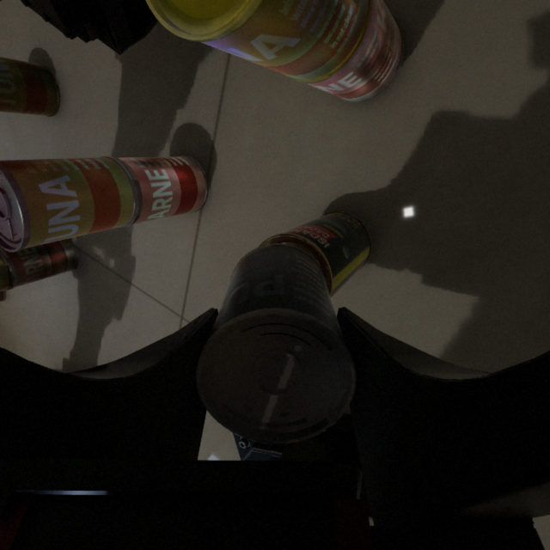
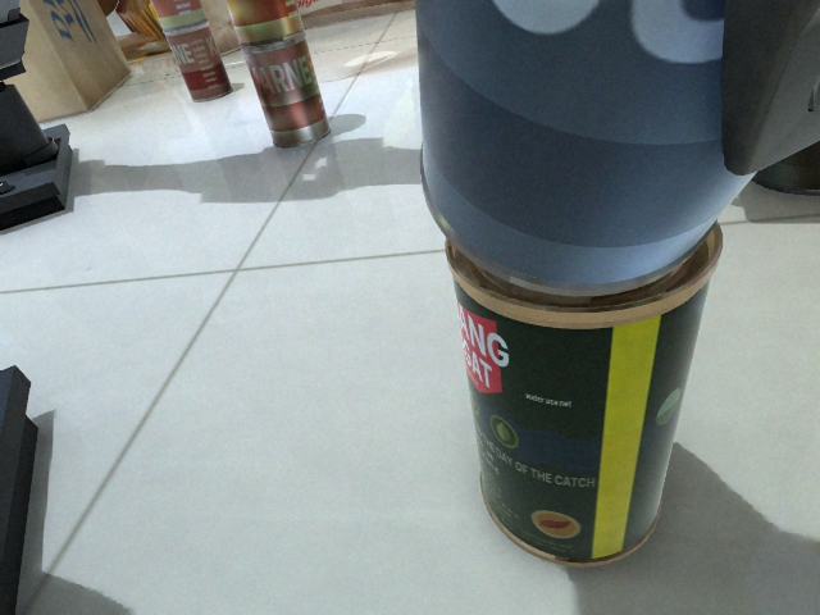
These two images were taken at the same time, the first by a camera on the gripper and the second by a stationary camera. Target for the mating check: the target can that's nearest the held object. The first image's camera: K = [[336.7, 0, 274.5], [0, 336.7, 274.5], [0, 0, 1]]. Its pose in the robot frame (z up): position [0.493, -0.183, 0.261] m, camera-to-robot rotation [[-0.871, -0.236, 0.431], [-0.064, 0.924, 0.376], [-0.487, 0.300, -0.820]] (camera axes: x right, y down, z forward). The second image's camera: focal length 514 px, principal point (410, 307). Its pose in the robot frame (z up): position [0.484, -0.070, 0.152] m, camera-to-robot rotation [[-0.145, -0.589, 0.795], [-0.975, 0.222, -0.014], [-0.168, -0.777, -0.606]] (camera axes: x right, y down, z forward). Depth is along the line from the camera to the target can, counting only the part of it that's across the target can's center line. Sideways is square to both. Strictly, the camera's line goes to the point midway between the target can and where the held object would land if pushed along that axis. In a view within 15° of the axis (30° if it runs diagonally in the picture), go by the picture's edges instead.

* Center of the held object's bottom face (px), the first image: (277, 290)
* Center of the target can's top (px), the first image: (288, 278)
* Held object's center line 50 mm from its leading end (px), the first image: (276, 337)
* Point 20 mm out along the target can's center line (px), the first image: (271, 289)
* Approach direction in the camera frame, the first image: [0.49, -0.30, 0.82]
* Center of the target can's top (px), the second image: (573, 228)
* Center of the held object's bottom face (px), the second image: (565, 167)
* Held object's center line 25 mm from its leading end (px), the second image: (604, 48)
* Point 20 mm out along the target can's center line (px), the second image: (576, 131)
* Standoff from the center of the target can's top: 14.1 mm
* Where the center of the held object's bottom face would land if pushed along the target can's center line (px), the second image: (564, 232)
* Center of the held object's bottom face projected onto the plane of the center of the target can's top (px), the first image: (289, 282)
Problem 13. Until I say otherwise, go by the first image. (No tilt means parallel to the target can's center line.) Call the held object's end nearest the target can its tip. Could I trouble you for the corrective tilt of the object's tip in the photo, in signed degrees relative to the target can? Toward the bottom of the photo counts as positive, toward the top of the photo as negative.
+18°
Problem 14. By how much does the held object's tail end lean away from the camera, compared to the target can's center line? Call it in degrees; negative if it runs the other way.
-22
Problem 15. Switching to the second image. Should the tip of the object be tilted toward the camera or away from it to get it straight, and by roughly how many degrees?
Toward the camera, 26°
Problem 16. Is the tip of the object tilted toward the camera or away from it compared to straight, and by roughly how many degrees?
Away from the camera, 26°
